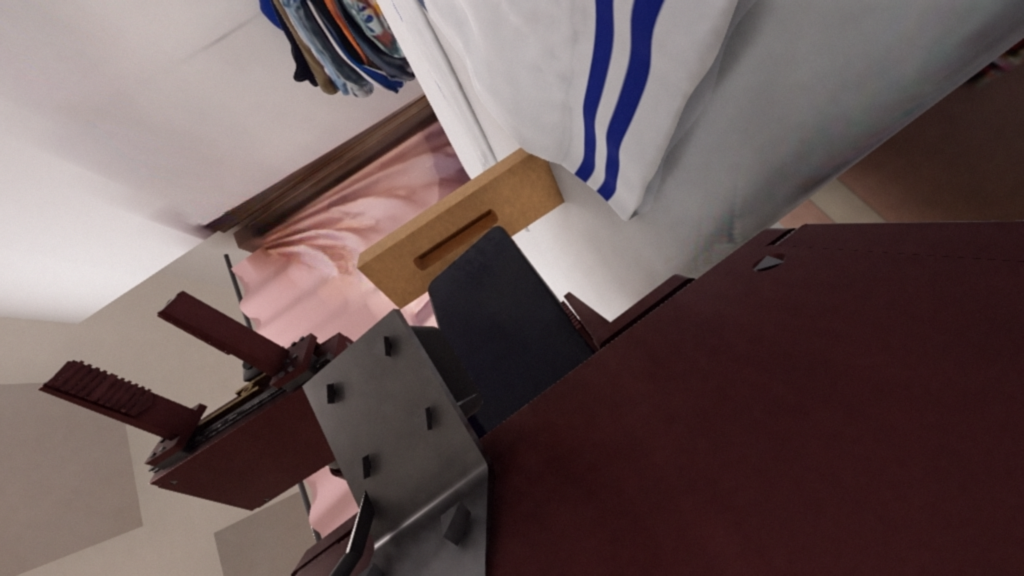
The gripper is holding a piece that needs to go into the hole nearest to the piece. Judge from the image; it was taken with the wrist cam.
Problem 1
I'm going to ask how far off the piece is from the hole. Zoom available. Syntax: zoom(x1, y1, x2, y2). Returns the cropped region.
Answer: zoom(310, 170, 630, 490)
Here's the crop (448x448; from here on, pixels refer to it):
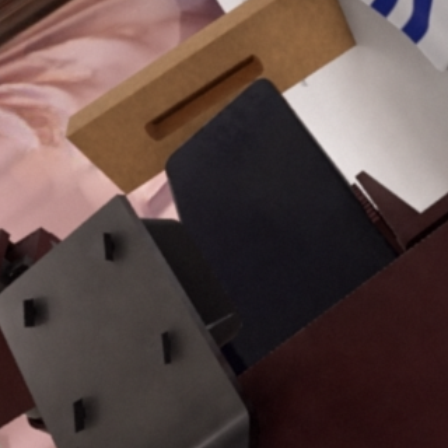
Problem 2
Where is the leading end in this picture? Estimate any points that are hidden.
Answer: (214, 121)
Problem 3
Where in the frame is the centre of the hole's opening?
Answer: (204, 98)
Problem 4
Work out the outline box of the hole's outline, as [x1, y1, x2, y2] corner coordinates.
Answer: [144, 56, 264, 139]
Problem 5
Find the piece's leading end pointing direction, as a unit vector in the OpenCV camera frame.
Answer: [-0.37, -0.60, 0.71]
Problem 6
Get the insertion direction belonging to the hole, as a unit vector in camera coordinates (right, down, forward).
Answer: [-0.31, -0.50, 0.81]
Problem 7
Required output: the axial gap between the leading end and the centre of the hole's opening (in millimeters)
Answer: 33 mm
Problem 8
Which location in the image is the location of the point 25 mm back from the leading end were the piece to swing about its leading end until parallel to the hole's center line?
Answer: (224, 142)
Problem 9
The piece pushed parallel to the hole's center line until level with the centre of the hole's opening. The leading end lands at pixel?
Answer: (204, 98)
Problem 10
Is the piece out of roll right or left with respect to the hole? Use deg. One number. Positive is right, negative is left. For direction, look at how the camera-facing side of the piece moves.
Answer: -9.9
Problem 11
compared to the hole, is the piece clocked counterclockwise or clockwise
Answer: counterclockwise
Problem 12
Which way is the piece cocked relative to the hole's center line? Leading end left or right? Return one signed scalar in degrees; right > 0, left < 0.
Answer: -1.5
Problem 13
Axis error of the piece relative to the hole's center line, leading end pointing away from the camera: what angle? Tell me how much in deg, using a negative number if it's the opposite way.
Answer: -8.9
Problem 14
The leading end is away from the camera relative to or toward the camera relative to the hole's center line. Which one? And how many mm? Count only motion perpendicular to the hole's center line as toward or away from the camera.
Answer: 0 mm
